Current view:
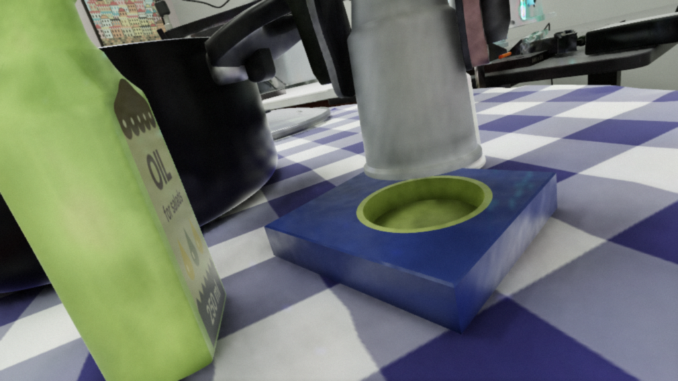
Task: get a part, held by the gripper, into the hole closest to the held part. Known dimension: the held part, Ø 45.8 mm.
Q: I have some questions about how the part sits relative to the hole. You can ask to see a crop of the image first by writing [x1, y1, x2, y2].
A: [310, 0, 650, 340]
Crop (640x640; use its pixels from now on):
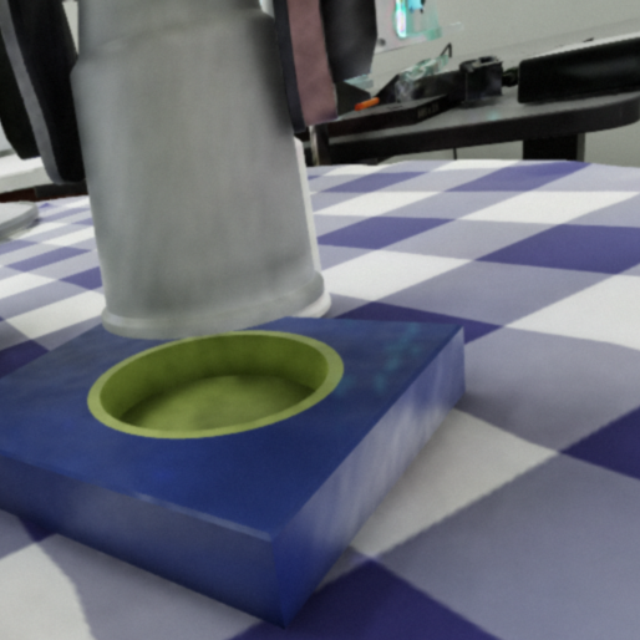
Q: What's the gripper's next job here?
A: Swing the part's rear end 3° towards the camera, pivoting on its lower end. Move the part 3 mm left and 4 mm towards the camera. Then push it straight in.
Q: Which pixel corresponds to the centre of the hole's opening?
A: (208, 376)
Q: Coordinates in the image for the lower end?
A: (208, 304)
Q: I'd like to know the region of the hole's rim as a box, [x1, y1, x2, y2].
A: [99, 334, 327, 430]
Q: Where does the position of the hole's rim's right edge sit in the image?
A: (325, 358)
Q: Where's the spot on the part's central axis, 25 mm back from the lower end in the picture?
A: (190, 185)
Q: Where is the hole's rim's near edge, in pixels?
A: (216, 428)
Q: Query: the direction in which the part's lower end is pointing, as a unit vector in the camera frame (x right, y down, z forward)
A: [0.21, 0.94, 0.28]
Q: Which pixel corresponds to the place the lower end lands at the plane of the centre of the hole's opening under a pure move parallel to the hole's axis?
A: (219, 366)
